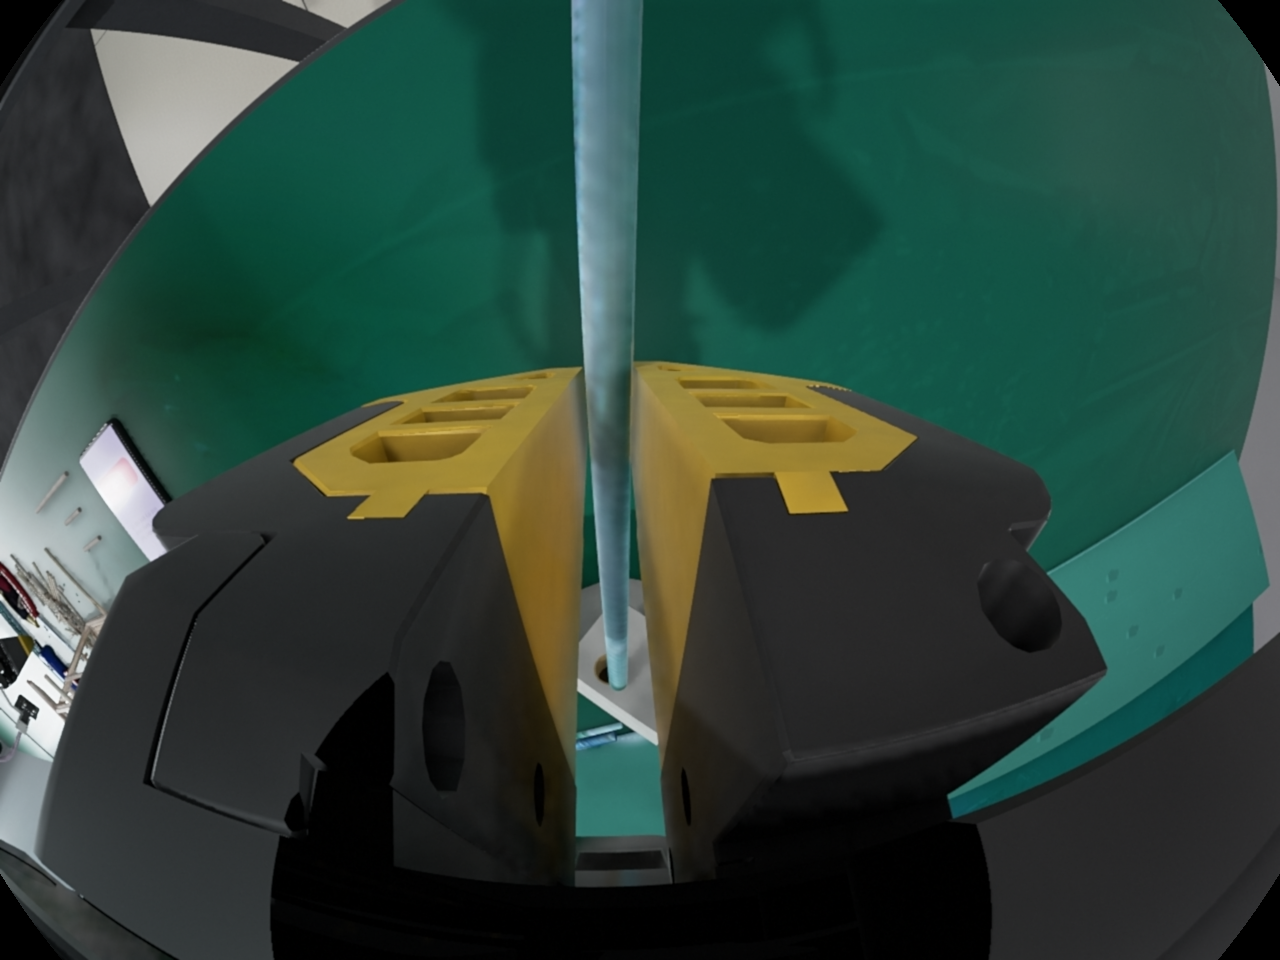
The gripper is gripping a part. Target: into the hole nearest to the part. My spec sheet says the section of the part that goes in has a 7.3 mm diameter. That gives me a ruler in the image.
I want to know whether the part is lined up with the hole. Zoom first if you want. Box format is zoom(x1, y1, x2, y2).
zoom(560, 610, 670, 720)
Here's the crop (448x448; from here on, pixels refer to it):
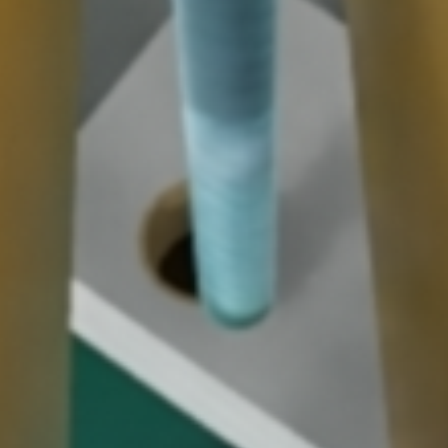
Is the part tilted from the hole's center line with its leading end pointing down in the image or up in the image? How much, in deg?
4 degrees down
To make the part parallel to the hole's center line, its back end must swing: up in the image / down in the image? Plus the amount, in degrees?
4 degrees down
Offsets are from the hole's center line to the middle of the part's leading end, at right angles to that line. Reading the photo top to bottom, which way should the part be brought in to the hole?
Toward the top
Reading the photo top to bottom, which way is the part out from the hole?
Toward the bottom
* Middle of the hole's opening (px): (206, 240)
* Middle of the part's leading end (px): (237, 296)
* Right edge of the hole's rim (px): (268, 241)
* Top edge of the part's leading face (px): (238, 262)
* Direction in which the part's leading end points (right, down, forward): [-0.03, 0.63, 0.78]
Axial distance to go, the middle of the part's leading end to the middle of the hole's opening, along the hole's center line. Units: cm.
Can't tell exactly when looking along the axis: about 0.00 to 1.20 cm. A look from the side would help.
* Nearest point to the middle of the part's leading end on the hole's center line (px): (204, 232)
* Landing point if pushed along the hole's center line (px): (238, 304)
